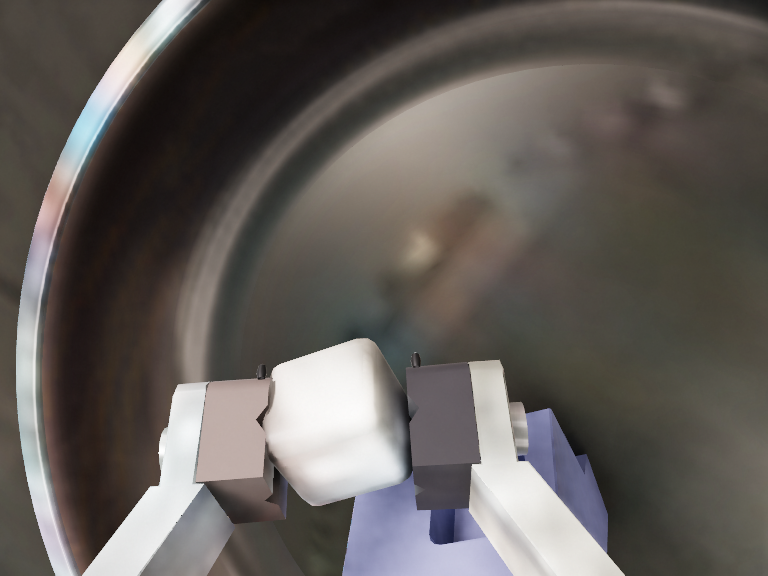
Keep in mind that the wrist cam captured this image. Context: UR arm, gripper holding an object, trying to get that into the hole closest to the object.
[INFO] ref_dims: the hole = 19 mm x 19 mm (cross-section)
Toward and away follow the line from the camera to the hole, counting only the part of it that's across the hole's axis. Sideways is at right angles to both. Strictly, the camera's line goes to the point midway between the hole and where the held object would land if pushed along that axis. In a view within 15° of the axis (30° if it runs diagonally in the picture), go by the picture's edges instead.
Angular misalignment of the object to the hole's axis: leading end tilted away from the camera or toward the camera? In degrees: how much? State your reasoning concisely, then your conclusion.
Leading end at (364, 455)
10 mm back along its center line: (337, 418)
If it were straight, that would be at (334, 416)
The difference has a component of 3.3 px toward the camera
At about 3.99 px/mm, that's 3.3 / 3.99 = 0.8 mm
Its rear end leans asin(0.8 / 10) = 5° that way, so its leading end points away from the camera
Answer: 5° away

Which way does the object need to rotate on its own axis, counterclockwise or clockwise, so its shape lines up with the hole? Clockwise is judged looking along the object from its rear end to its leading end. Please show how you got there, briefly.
Across its leading end, its midline runs from (315, 469) to (415, 440)
Matched to the hole, that would run from (315, 464) to (415, 446)
So it's rolled about 7° counterclockwise
Answer: Clockwise

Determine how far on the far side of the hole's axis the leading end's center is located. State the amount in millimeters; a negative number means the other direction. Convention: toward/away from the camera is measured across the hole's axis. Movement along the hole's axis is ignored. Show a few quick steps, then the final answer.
Leading end at (364, 455), hole at (477, 493)
Gap along the axis ≈ 27.4 mm
Pushed straight in, it lands at (433, 547)
Its miss has a component of 16.6 px toward the camera
Scale that way ≈ 4.3 px/mm
Offset = 16.6 / 4.3 = 3.9 mm
Answer: -3.9

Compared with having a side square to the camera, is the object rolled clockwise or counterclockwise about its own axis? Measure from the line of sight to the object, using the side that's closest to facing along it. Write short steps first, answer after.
Across its leading end, its midline runs from (315, 469) to (415, 440)
Square to the camera, that would run from (319, 489) to (408, 422)
So it's rolled about 27° clockwise
Answer: Clockwise

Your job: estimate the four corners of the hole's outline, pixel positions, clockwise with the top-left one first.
(434, 462), (524, 443), (528, 529), (428, 547)

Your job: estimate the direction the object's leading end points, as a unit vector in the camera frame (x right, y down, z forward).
[0.39, 0.71, 0.58]
